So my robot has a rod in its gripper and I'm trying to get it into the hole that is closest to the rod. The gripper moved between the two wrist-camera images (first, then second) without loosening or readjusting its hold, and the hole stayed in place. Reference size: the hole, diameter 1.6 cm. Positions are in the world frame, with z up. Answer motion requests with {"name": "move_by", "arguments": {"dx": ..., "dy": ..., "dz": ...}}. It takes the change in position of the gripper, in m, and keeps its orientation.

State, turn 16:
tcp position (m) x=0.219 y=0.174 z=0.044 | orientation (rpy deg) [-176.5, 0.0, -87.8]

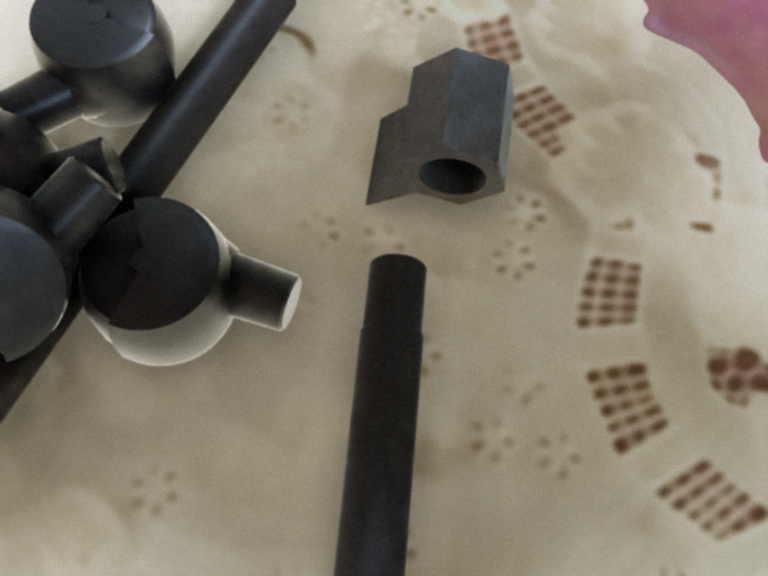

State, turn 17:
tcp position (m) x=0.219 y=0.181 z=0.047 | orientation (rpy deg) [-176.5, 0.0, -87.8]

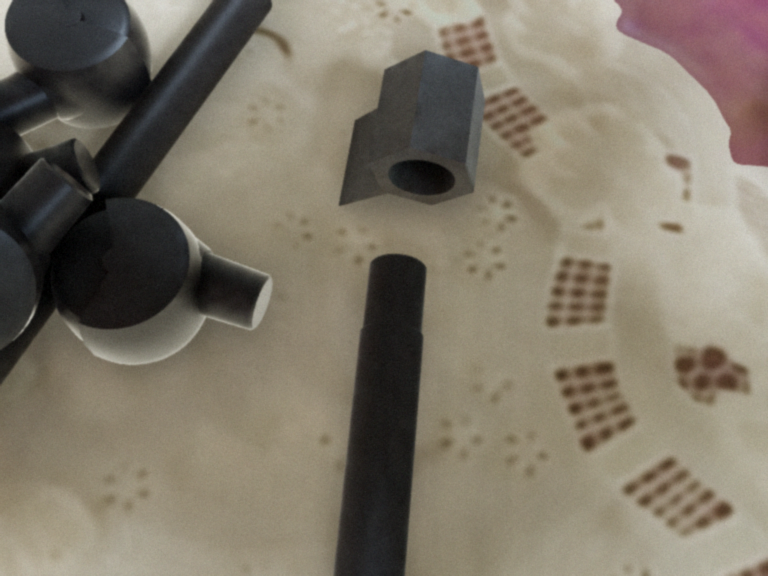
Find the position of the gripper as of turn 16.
x=0.219 y=0.174 z=0.044

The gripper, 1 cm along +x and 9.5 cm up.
{"name": "move_by", "arguments": {"dx": 0.010, "dy": 0.000, "dz": 0.095}}
